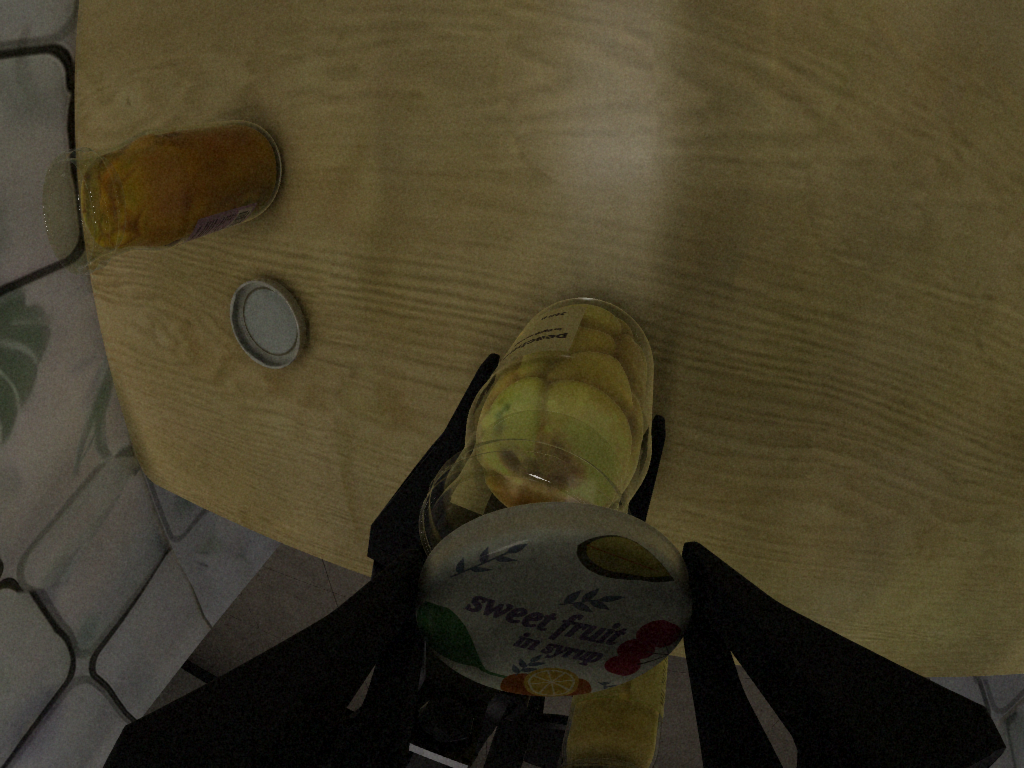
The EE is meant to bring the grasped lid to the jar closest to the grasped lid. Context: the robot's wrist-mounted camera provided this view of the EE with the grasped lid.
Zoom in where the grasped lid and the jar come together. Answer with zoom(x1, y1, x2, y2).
zoom(250, 228, 790, 768)
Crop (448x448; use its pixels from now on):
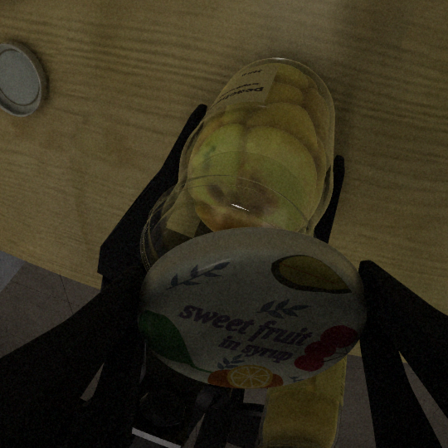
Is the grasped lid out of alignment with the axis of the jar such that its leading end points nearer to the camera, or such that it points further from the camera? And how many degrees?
Further, 3°
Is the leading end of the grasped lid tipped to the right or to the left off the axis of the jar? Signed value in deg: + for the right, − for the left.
-11
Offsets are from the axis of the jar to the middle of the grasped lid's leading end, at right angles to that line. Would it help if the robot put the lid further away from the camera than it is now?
Yes
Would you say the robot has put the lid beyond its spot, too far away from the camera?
No
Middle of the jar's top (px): [222, 272]
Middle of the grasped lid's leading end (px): [252, 310]
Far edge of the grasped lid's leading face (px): [231, 367]
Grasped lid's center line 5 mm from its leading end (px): [252, 325]
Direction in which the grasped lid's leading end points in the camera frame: [0.05, -0.44, 0.90]
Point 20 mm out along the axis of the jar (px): [203, 323]
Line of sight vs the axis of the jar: 48°
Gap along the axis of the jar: 0.0150 m
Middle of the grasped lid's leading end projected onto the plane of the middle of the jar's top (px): [262, 271]
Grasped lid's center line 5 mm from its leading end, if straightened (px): [248, 325]
